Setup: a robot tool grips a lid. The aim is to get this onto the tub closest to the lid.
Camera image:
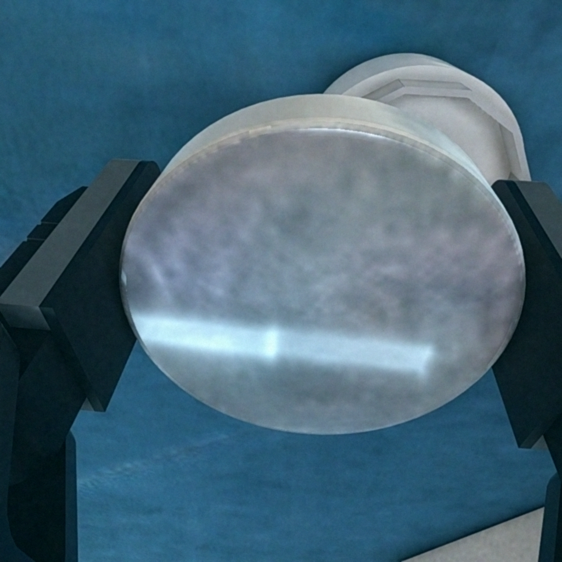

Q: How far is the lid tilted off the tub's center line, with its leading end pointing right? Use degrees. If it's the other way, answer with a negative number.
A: 1
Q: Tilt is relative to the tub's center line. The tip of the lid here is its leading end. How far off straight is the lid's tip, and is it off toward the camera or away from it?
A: 3°, toward the camera
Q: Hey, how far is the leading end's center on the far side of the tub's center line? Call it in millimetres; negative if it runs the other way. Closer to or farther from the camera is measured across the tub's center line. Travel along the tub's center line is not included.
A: -8.0
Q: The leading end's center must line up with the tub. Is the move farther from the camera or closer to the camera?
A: farther
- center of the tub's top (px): (411,204)
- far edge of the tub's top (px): (424,292)
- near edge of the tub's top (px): (395,88)
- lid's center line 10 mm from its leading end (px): (313,311)
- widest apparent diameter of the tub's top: 236 px
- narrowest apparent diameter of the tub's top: 198 px
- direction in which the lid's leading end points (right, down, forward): [0.08, -0.61, 0.79]
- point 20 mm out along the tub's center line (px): (428,245)
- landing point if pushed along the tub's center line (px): (317,193)
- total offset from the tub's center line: 22.3 mm
